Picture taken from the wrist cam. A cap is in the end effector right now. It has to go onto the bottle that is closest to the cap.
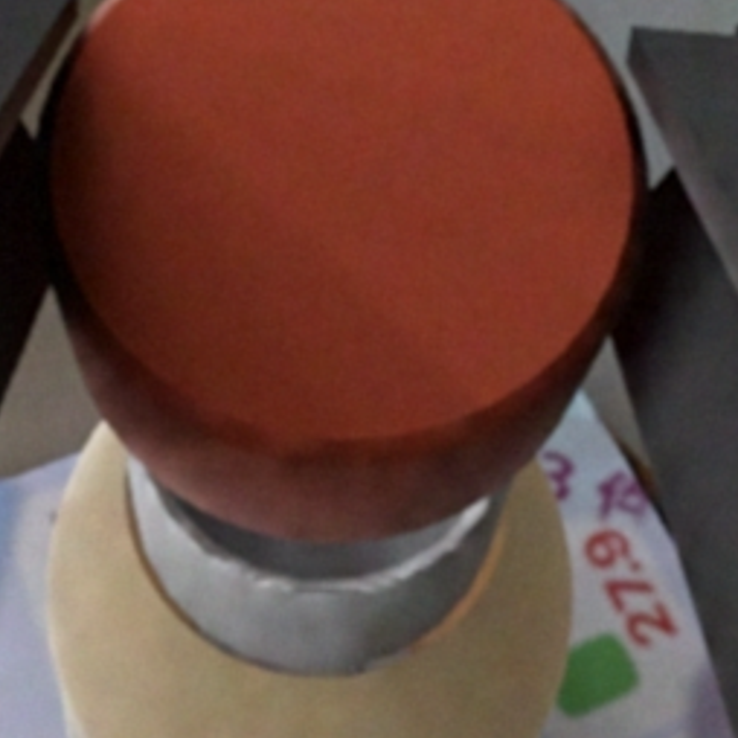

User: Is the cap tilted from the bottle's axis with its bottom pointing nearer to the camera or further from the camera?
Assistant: further
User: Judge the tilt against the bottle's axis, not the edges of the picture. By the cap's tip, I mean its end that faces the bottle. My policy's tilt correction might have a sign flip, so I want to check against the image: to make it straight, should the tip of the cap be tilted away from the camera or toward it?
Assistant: The tip should be tilted toward the camera.
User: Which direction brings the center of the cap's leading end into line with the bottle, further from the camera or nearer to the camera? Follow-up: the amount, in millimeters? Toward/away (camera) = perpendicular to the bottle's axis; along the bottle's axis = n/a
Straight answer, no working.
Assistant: further, 2.1 mm
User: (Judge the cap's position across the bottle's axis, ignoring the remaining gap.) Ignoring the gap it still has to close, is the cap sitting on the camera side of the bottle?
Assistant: Yes
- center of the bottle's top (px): (322, 401)
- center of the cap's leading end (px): (330, 267)
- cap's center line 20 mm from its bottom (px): (340, 149)
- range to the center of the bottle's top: 14.3 cm
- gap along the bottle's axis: 27.7 mm
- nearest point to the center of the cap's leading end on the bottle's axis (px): (335, 243)
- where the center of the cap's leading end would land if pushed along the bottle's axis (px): (318, 423)
